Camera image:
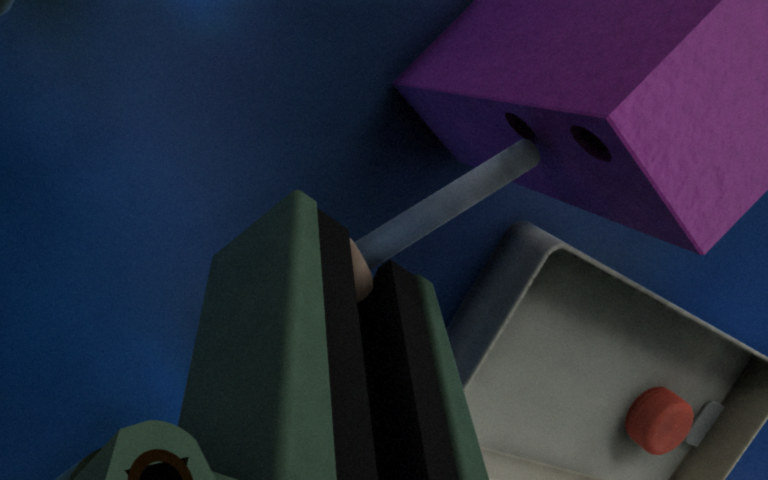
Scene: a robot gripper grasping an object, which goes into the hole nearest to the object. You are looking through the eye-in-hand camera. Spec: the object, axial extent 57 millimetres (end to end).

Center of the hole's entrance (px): [521, 127]
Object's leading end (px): [533, 149]
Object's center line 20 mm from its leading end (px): [450, 199]
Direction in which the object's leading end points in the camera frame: [0.85, -0.51, 0.17]
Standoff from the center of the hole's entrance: 0.18 cm
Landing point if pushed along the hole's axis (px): [539, 143]
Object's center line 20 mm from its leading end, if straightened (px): [462, 221]
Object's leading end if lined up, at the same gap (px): [514, 134]
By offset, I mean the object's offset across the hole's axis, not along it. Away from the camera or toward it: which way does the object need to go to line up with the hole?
away
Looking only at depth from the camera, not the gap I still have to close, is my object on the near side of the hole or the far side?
It's on the near side.
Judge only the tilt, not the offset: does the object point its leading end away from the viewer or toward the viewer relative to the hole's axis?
Away
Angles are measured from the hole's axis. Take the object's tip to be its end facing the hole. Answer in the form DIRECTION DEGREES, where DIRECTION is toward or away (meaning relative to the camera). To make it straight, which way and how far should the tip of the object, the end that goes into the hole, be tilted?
toward 9
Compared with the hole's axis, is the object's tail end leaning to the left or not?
Yes
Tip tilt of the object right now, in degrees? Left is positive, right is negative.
-14°
